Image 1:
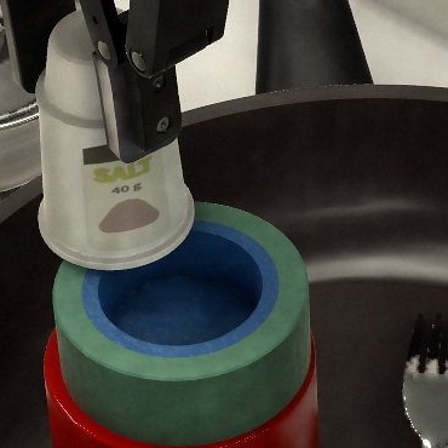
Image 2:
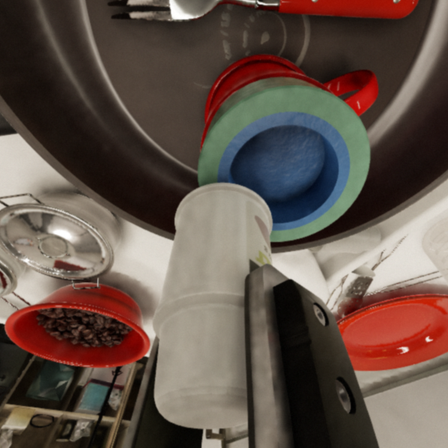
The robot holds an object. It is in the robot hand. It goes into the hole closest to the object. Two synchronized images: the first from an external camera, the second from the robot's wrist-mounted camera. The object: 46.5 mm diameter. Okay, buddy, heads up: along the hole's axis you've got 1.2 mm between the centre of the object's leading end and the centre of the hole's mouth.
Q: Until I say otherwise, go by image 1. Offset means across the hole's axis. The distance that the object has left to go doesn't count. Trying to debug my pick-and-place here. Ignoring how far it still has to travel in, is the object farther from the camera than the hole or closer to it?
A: Farther
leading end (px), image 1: (116, 217)
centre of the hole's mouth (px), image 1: (180, 286)
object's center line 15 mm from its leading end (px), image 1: (112, 179)
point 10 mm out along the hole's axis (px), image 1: (178, 261)
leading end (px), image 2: (224, 223)
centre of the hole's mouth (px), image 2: (283, 181)
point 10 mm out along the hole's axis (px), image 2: (287, 192)
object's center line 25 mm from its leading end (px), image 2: (221, 263)
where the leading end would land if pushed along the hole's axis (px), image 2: (224, 222)
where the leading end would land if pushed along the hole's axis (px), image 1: (116, 220)
